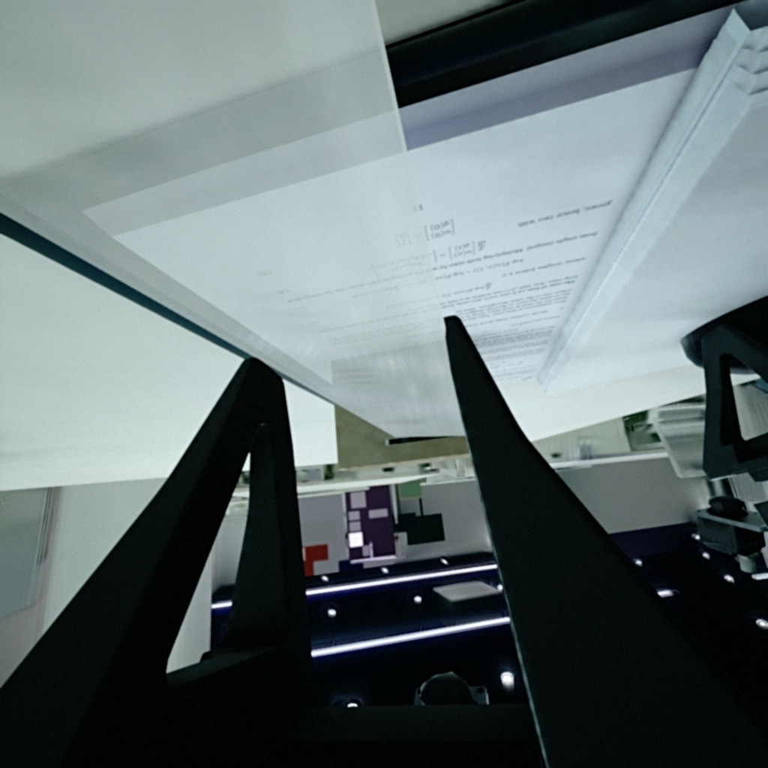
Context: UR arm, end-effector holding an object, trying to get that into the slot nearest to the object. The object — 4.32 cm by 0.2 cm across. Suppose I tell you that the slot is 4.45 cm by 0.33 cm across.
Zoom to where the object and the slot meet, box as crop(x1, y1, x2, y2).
crop(340, 320, 540, 520)
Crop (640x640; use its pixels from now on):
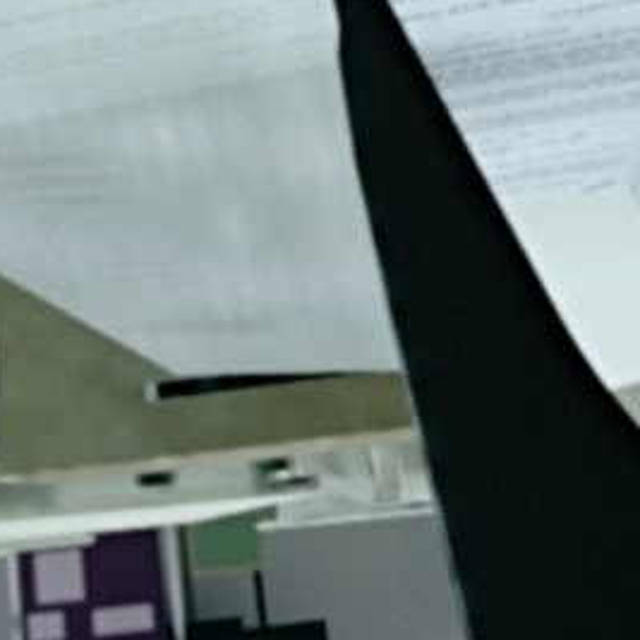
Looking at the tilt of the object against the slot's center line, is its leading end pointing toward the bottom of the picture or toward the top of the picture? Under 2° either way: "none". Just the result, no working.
none
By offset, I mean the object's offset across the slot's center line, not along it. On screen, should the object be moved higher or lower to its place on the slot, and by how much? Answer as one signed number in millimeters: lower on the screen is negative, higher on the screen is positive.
-1.3 mm
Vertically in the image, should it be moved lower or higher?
Lower
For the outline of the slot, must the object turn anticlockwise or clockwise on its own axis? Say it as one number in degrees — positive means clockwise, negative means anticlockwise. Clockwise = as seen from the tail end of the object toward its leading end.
-6
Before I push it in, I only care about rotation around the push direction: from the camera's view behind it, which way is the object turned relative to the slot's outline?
Clockwise
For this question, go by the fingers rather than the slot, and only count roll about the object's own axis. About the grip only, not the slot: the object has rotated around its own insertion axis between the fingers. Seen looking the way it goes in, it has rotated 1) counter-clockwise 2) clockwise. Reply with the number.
2
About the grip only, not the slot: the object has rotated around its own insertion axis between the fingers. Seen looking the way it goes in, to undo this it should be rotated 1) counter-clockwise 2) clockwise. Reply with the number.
1
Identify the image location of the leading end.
(290,366)
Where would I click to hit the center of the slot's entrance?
(270,376)
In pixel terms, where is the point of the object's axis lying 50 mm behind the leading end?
(250,324)
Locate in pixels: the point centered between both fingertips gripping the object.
(45,97)
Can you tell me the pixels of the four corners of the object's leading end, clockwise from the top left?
(176,364), (409,358), (409,369), (176,374)
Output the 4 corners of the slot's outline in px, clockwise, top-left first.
(155,382), (387,351), (390,369), (157,399)
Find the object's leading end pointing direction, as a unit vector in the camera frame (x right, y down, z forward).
[0.23, 0.25, 0.94]
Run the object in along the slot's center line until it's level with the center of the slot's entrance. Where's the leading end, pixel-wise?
(292,368)
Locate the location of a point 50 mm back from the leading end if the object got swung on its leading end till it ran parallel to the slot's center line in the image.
(243,325)
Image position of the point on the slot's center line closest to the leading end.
(267,374)
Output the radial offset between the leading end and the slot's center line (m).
0.0045 m
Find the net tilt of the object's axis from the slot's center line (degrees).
1°
